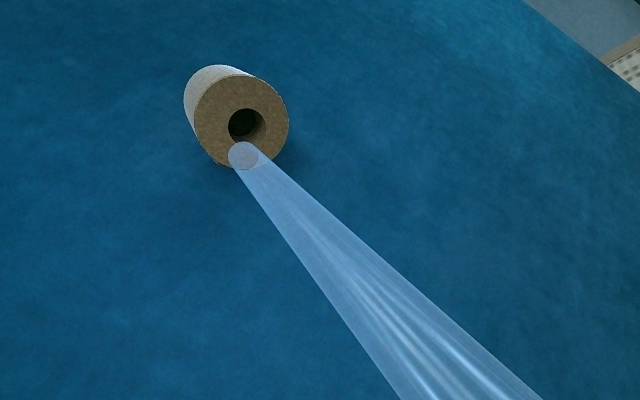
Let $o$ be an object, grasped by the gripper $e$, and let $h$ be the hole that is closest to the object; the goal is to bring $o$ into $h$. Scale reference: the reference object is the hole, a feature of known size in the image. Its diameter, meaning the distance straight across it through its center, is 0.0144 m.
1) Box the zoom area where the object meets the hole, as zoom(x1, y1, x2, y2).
zoom(170, 90, 320, 240)
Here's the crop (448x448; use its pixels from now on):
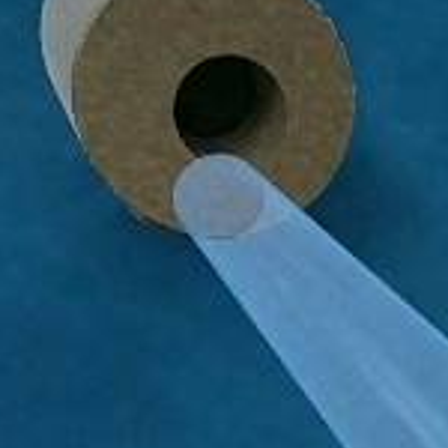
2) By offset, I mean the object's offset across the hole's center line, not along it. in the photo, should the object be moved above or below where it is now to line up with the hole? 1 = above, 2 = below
1
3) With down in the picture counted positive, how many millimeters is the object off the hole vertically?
6.1 mm
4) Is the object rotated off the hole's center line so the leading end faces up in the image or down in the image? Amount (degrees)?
4° down
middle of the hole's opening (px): [233, 114]
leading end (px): [221, 198]
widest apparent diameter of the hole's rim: 116 px
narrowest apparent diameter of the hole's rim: 112 px
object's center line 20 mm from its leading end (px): [283, 267]
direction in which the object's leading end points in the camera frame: [-0.57, -0.49, 0.66]
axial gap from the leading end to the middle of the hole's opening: 9.0 mm
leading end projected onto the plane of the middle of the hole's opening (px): [199, 170]
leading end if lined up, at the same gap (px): [258, 139]
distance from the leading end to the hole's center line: 8.6 mm
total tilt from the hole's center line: 4°
